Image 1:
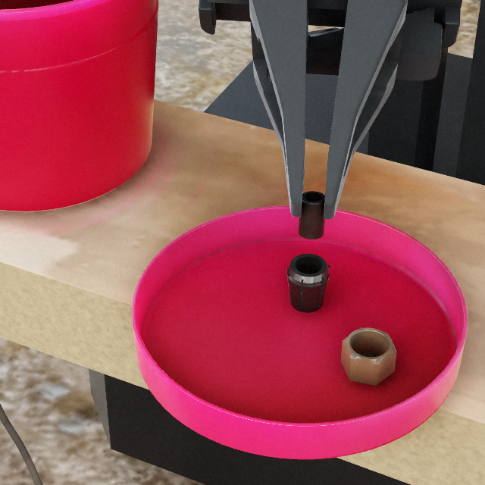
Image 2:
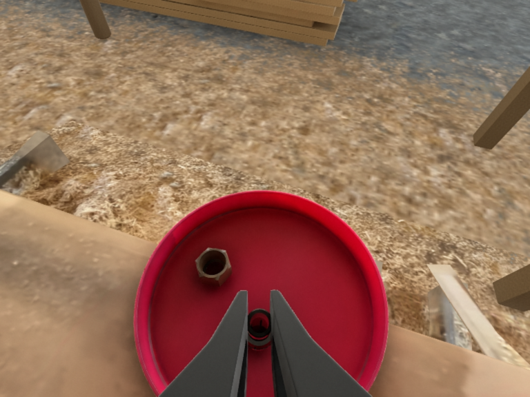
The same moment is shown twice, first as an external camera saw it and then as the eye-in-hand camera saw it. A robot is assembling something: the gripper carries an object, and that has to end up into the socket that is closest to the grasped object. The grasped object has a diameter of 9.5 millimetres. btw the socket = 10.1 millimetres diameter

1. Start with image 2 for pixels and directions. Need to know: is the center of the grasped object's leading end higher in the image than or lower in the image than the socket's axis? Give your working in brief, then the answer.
Bottom at (259, 326), socket at (259, 328)
Gap along the axis ≈ 13.5 mm
Pushed straight in, it lands at (258, 332)
Its miss has a component of 4.2 px down in the image
Scale that way ≈ 2.48 px/mm
Offset = 4.2 / 2.48 = 1.7 mm
=> Lower
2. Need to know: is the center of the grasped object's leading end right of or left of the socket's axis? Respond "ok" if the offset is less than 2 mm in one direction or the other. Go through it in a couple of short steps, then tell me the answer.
Bottom at (259, 326), socket at (259, 328)
Gap along the axis ≈ 13.5 mm
Pushed straight in, it lands at (258, 332)
Its miss has a component of 0.3 px left
Scale that way ≈ 2.3 px/mm
Offset = 0.3 / 2.3 = 0.1 mm
=> ok
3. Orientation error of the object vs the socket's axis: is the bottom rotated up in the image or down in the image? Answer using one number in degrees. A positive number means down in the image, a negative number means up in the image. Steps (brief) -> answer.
Bottom at (259, 326)
10 mm back along its center line: (259, 324)
If it were straight, that would be at (259, 320)
The difference has a component of 3.5 px down in the image
At about 2.9 px/mm, that's 3.5 / 2.9 = 1.2 mm
Its tail end leans asin(1.2 / 10) = 7° that way, so its bottom points up in the image
=> -7
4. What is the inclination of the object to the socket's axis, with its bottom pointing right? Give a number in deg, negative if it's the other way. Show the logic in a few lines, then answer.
Bottom at (259, 326)
10 mm back along its center line: (259, 324)
If it were straight, that would be at (259, 320)
The difference has a component of 0.2 px left
At about 2.73 px/mm, that's 0.2 / 2.73 = 0.1 mm
Its tail end leans asin(0.1 / 10) = 1° that way, so its bottom points right
=> 1
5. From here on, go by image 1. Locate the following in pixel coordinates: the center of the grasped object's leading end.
(311, 233)
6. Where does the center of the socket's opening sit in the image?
(308, 265)
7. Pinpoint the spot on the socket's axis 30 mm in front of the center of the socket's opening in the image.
(312, 199)
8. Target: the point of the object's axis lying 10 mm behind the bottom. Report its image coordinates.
(312, 209)
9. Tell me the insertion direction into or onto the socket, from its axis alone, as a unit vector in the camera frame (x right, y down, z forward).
[-0.01, 0.79, 0.62]
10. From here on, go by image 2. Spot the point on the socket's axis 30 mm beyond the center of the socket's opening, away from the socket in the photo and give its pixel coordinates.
(260, 311)
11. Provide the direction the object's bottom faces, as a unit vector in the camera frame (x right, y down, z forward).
[-0.02, 0.47, 0.88]
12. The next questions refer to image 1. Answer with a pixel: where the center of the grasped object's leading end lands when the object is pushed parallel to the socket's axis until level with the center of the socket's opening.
(309, 262)
